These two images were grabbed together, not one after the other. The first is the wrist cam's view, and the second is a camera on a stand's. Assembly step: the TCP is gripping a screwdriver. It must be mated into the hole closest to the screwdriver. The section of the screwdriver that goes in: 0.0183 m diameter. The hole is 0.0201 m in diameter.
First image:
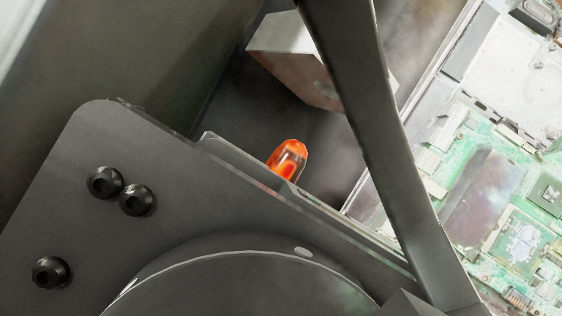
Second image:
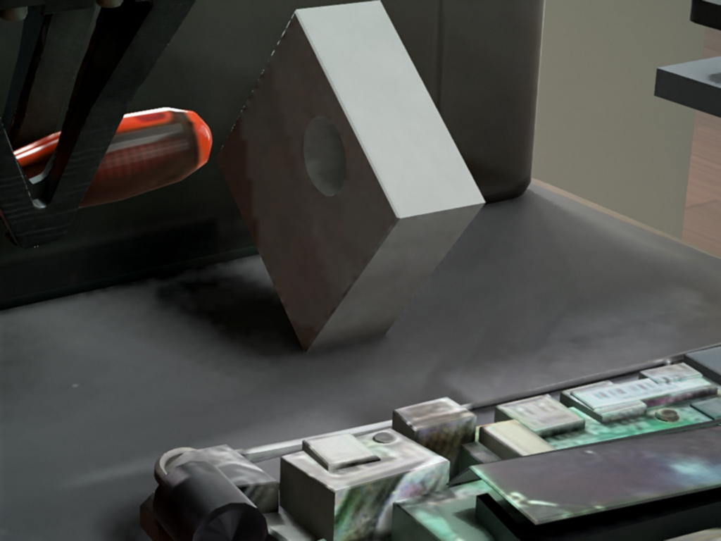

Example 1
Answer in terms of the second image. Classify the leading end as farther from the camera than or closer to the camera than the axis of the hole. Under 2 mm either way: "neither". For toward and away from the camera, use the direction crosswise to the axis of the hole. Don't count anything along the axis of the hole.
closer
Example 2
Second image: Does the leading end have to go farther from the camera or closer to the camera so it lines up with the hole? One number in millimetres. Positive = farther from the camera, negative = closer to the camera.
+3
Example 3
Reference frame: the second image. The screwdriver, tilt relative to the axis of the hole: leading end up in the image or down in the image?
up
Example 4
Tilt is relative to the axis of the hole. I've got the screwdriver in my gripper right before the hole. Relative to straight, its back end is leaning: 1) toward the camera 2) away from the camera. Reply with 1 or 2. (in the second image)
2
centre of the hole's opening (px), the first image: (329, 91)
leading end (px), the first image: (300, 141)
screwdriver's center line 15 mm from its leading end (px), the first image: (284, 166)
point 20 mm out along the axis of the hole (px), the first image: (311, 122)
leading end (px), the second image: (206, 135)
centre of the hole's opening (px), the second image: (324, 156)
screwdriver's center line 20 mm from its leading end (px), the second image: (130, 154)
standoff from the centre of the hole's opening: 33 mm
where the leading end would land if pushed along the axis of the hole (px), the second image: (324, 118)
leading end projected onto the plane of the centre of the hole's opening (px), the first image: (332, 86)
